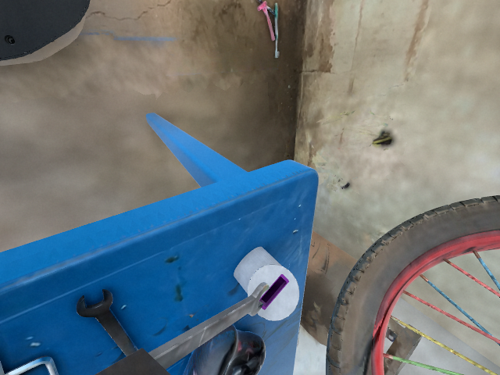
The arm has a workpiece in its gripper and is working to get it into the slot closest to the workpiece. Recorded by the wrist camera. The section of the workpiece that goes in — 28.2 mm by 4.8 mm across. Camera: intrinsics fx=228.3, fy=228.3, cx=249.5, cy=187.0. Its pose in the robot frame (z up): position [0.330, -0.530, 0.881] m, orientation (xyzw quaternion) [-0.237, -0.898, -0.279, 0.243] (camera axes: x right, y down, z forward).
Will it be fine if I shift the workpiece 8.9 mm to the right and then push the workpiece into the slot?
Not yet. Swing the workpiece's rear end 24.6° to the right and 7.5° toward the top of the picture, pivoting on its leading end. Twist it 18.2° clockwise, as seen from its rear end. Then make that move, and slide it straight in.

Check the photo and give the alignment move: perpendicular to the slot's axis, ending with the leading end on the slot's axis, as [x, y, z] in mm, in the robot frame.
[-6.7, 2.2, 5.5]

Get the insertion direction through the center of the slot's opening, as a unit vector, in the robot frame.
[-0.16, 0.83, -0.53]

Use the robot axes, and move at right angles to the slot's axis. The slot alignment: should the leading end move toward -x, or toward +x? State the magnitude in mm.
6.7 mm -x
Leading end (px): (264, 295)
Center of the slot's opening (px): (273, 291)
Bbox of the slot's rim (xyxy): [259, 276, 287, 307]
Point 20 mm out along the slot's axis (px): (274, 294)
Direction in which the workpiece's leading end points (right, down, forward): [0.47, 0.15, 0.87]
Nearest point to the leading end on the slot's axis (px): (274, 295)
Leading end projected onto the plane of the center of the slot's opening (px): (264, 291)
